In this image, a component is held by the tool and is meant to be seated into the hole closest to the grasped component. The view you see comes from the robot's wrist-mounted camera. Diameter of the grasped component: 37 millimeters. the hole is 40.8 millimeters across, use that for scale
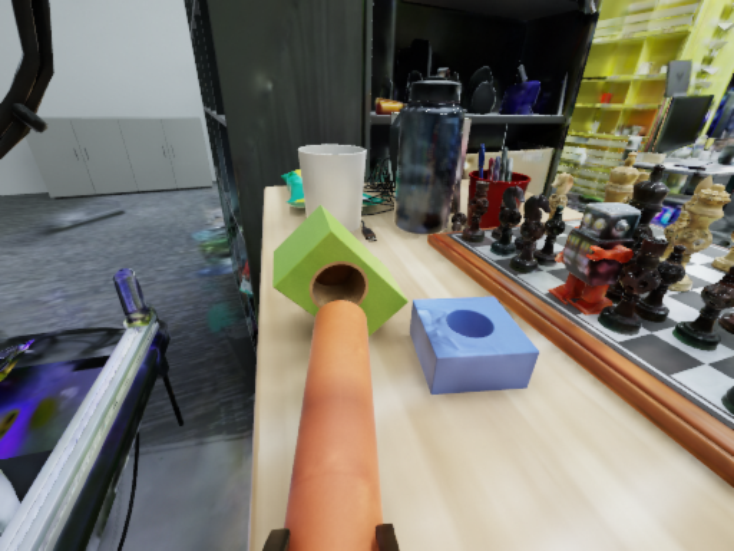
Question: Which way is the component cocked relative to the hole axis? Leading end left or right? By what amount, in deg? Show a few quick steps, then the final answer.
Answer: Leading end at [340, 321]
50 mm back along its center line: [339, 373]
If it were straight, that would be at [355, 372]
The difference has a component of 15.5 px left
At about 1.74 px/mm, that's 15.5 / 1.74 = 8.9 mm
Its back end leans asin(8.9 / 50) = 10° that way, so its leading end points right
Final answer: 10° right

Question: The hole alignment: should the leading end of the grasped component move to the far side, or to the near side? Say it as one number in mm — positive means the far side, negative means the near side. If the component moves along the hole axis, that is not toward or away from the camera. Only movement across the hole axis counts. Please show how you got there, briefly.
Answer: Leading end at [340, 321], hole at [339, 288]
Gap along the axis ≈ 26.3 mm
Pushed straight in, it lands at [335, 302]
Its miss has a component of 11.8 px to the far side
Scale that way ≈ 1.09 px/mm
Offset = 11.8 / 1.09 = 10.8 mm
Final answer: -10.8

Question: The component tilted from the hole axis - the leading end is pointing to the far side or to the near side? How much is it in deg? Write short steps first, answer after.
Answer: Leading end at [340, 321]
50 mm back along its center line: [339, 373]
If it were straight, that would be at [355, 372]
The difference has a component of 3.0 px to the near side
At about 1.25 px/mm, that's 3.0 / 1.25 = 2.4 mm
Its back end leans asin(2.4 / 50) = 3° that way, so its leading end points to the far side
Final answer: 3° to the far side

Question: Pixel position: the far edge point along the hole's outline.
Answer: [345, 309]

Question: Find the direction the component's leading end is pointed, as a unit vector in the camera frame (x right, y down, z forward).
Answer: [-0.05, -0.47, 0.88]

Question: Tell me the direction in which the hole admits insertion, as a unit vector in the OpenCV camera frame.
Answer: [-0.23, -0.47, 0.85]

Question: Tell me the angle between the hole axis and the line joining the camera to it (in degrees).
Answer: 32
